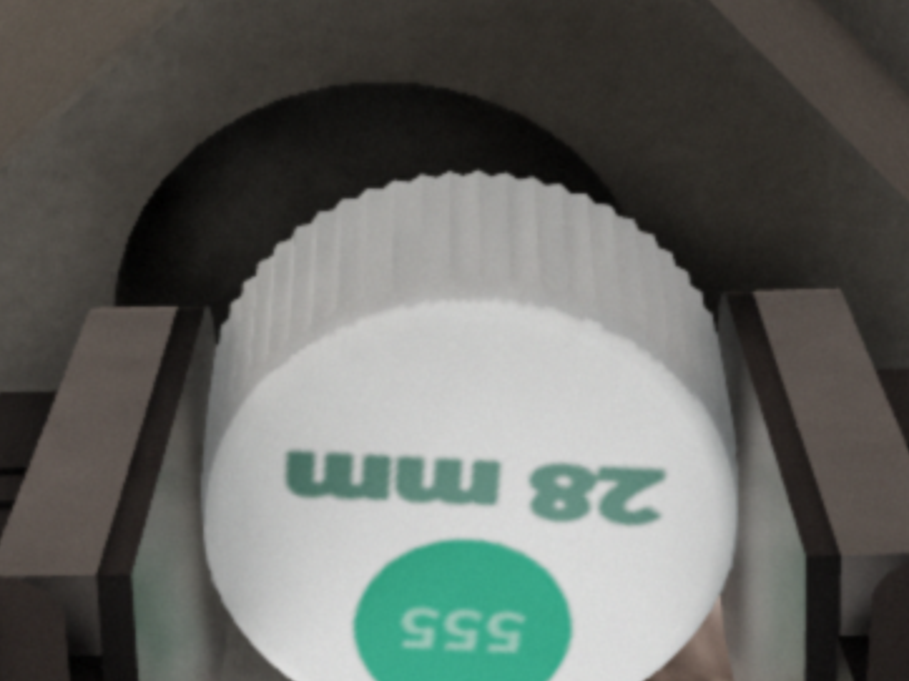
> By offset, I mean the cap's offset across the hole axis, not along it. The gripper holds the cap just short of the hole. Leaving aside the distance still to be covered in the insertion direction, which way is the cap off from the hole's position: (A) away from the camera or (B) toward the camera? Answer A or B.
A
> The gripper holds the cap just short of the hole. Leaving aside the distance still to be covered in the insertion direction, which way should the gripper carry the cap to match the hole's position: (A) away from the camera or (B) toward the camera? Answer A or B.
B
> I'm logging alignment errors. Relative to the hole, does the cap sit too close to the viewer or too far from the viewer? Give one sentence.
It sits too far from the viewer.
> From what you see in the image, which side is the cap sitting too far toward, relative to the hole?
The right
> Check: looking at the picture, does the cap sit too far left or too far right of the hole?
Too far right
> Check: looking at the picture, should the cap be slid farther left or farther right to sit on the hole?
Farther left
